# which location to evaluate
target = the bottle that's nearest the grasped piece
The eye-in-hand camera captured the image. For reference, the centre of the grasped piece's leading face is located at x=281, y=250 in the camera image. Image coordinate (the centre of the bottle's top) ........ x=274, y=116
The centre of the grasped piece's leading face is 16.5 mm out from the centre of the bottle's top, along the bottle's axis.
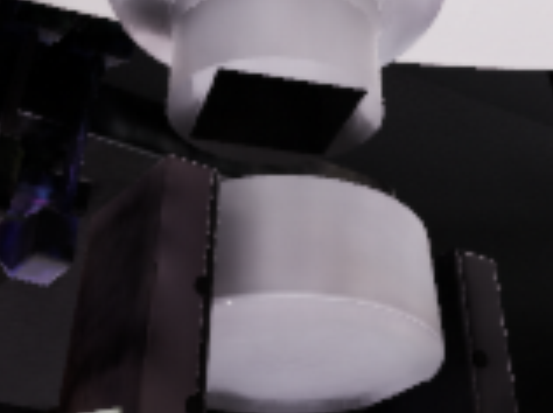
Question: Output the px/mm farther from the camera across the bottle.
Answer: 3.4

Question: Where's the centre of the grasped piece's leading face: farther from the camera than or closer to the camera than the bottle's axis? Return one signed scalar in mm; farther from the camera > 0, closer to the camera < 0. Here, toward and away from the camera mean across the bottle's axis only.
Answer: 7.0

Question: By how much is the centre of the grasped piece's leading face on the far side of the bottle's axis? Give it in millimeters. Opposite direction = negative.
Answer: 7.0

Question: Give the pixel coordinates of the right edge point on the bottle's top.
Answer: x=383, y=116

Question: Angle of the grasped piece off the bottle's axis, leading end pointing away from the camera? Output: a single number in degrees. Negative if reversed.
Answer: 5

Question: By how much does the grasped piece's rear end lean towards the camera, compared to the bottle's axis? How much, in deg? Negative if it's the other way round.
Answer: 5

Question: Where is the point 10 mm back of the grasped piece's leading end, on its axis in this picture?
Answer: x=283, y=327

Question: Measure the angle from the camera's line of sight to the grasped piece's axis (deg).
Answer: 64°

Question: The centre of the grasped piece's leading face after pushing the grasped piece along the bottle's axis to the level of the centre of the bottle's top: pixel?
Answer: x=281, y=139
